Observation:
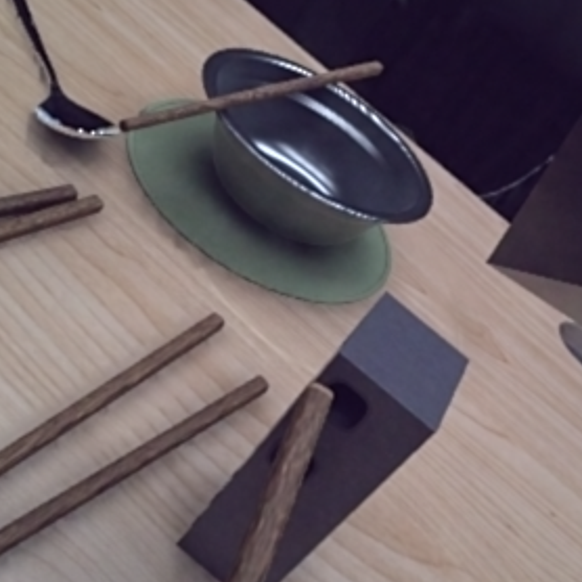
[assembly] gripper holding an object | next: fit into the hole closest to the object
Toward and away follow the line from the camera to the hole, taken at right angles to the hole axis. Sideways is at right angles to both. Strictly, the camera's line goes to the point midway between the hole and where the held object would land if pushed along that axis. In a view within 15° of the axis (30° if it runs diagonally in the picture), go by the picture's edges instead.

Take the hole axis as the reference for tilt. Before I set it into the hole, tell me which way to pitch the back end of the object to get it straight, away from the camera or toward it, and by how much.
Toward the camera by 7.7°
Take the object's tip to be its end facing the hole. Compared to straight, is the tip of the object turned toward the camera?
Yes
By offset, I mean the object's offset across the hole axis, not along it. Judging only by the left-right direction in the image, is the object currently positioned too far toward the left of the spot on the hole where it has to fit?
Yes
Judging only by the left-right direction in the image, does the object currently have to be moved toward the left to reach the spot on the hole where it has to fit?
No
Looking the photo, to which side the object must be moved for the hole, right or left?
Right
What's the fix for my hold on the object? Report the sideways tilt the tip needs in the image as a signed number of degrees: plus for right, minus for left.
11.5°
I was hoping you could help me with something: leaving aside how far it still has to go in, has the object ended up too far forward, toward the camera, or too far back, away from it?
forward
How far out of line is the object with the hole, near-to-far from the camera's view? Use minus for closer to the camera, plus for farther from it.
-3.0 mm
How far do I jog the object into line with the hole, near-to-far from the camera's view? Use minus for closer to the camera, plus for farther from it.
+3.0 mm
